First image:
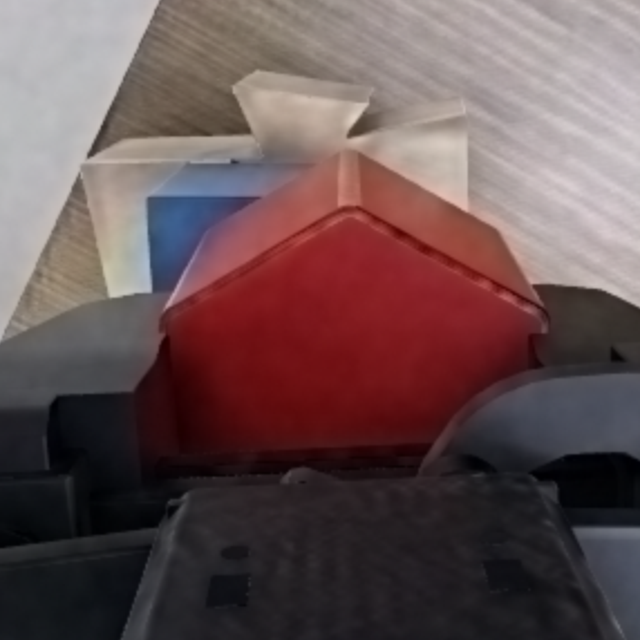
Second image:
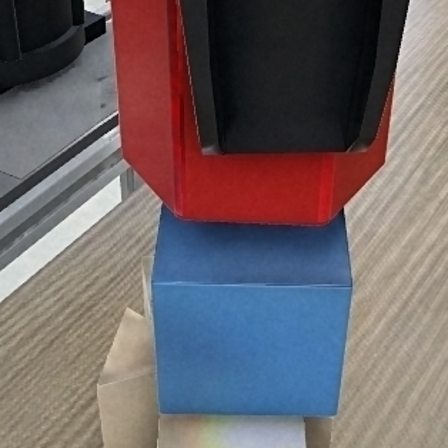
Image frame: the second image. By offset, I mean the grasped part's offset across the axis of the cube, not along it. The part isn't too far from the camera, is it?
Yes, it is.

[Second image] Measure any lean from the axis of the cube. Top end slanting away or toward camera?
away
